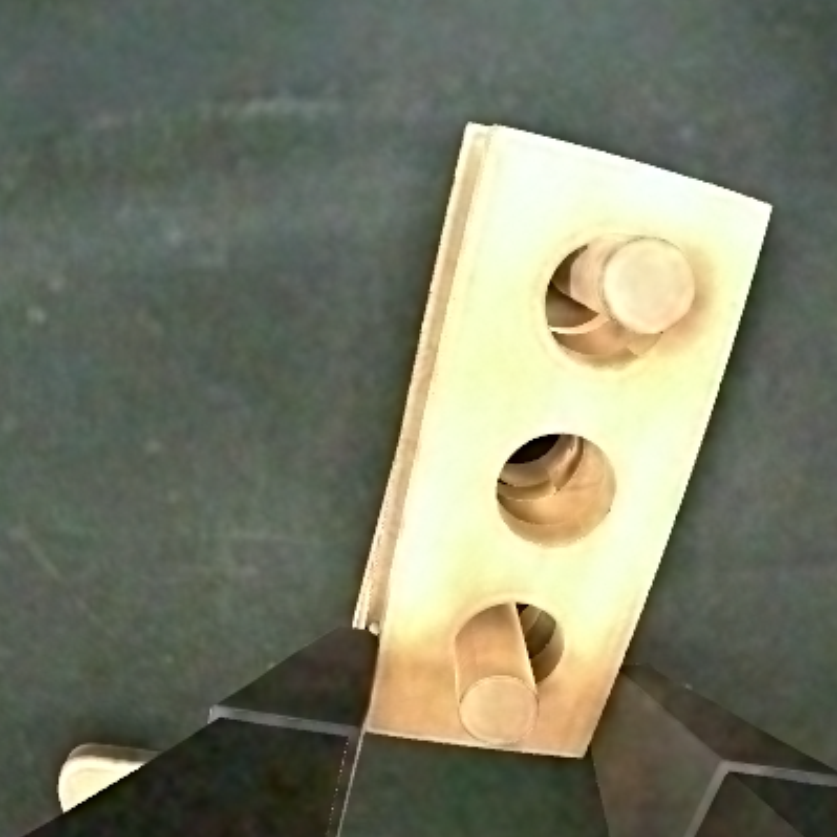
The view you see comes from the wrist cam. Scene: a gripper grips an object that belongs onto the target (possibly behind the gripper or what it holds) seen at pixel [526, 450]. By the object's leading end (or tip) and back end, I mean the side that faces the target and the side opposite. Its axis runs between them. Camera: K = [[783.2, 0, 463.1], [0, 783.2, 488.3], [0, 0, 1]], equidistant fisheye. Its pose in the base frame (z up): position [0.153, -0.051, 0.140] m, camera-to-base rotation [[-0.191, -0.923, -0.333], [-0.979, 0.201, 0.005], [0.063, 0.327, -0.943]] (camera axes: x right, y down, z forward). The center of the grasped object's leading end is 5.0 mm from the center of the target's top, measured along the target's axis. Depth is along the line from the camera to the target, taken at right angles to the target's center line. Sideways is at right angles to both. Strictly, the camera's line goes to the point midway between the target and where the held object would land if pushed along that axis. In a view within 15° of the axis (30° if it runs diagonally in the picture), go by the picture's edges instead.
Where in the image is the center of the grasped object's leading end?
(543, 477)

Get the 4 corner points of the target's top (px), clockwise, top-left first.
(465, 118), (719, 186), (568, 715), (351, 685)

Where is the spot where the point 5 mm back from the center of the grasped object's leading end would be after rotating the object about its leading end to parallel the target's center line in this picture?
(551, 493)

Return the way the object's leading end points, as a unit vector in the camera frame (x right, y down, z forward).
[-0.07, -0.39, 0.92]

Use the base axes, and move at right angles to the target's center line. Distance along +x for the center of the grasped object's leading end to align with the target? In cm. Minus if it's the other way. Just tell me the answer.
+0.18

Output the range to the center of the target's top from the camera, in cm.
8.9 cm

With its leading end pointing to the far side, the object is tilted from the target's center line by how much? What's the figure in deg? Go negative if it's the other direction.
-4

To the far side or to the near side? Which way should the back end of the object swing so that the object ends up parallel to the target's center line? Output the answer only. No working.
Near side

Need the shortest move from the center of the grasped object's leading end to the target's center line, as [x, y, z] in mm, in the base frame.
[1.8, 0.9, 0.0]

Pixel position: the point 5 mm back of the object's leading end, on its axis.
(551, 496)

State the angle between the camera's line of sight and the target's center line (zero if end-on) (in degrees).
18°

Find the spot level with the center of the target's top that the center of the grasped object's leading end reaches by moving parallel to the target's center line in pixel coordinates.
(536, 464)

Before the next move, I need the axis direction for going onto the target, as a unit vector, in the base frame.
[0.00, 0.00, -1.00]

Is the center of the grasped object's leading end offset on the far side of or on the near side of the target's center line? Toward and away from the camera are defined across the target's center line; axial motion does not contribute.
Far side

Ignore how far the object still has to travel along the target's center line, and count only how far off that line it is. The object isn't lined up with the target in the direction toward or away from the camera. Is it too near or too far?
Too far

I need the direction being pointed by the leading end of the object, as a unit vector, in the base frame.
[0.07, -0.01, -1.00]

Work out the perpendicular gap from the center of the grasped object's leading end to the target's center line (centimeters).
0.20 cm
